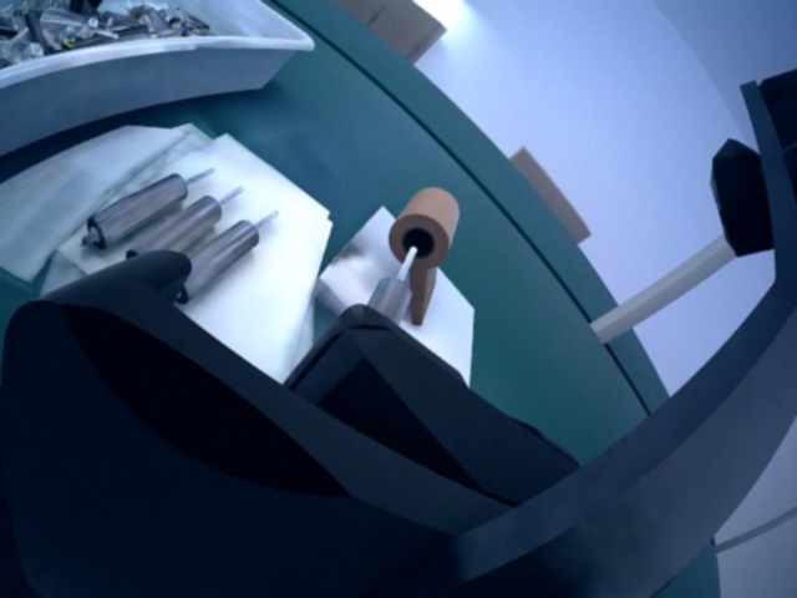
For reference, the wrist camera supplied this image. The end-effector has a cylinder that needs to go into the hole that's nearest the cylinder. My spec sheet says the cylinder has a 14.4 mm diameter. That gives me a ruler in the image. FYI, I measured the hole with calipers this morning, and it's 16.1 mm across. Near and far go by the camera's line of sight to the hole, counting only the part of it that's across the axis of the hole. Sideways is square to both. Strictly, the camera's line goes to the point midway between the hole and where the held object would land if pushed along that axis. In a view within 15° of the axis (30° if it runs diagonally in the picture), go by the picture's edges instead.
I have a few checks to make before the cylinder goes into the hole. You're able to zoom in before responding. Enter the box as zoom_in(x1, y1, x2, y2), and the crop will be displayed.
zoom_in(340, 170, 500, 330)
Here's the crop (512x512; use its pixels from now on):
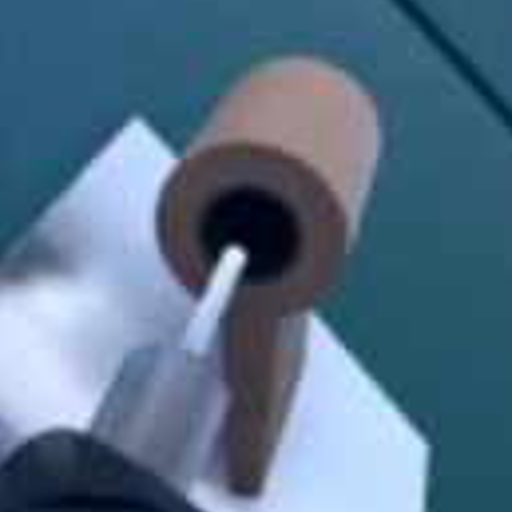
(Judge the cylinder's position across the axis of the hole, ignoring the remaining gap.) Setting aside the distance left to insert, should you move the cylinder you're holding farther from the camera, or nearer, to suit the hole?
Farther
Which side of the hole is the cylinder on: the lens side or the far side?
the lens side
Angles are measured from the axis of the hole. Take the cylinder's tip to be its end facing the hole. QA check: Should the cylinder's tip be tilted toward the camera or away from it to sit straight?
The tip should be tilted 14° away from the camera.
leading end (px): (236, 253)
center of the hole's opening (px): (249, 234)
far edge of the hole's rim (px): (230, 273)
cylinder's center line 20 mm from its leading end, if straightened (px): (202, 321)
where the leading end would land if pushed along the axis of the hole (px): (265, 194)
